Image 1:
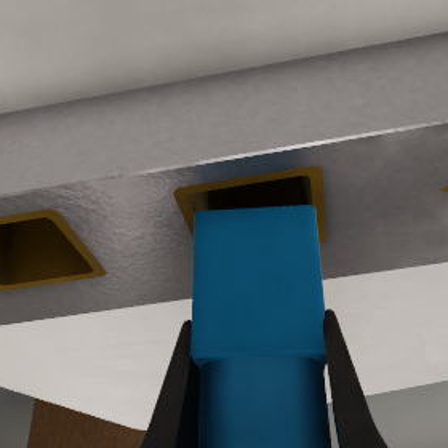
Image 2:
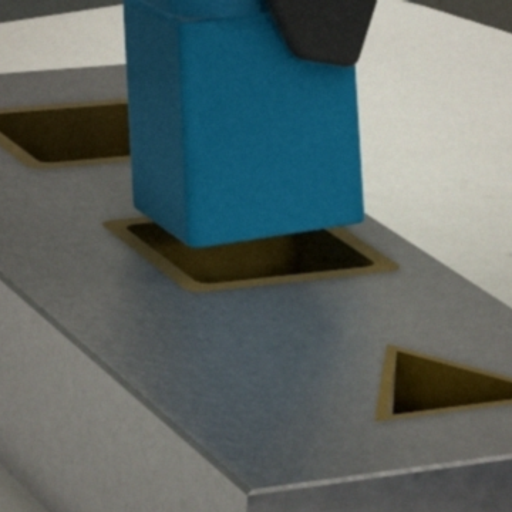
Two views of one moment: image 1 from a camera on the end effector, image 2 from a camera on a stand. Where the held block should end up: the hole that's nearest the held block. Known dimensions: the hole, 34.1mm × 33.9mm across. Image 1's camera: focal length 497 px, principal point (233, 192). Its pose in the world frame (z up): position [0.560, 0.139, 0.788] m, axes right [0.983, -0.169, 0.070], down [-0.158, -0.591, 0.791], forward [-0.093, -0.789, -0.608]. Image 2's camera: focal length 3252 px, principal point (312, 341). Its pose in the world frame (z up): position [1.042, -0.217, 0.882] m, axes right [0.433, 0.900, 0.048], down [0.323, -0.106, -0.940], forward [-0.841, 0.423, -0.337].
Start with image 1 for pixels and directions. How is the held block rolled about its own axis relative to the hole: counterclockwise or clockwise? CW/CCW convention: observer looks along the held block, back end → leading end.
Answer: Clockwise
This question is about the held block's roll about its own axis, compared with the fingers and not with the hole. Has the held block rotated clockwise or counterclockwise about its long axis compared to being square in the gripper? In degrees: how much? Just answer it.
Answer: Clockwise, 6°
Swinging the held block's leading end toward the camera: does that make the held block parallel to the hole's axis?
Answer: No
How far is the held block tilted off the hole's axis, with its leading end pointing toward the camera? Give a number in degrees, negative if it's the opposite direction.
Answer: 4
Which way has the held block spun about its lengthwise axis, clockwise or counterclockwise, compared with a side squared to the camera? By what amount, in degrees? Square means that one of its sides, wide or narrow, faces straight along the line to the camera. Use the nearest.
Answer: Counterclockwise, 2°
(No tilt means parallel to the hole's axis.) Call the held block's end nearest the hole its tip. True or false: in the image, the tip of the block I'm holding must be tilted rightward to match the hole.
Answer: False
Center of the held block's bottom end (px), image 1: (257, 235)
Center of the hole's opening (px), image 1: (255, 218)
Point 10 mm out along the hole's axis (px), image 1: (259, 247)
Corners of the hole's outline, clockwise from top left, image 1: (186, 194), (309, 174), (315, 239), (211, 254)
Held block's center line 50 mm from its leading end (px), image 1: (264, 422)
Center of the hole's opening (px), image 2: (249, 245)
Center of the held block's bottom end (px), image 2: (247, 214)
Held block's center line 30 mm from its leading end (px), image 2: (238, 46)
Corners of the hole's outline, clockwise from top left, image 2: (122, 225), (294, 208), (378, 265), (200, 284)
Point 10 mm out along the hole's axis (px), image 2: (251, 190)
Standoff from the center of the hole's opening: 5.7 mm
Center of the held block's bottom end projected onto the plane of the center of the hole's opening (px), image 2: (246, 245)
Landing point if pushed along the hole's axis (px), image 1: (255, 219)
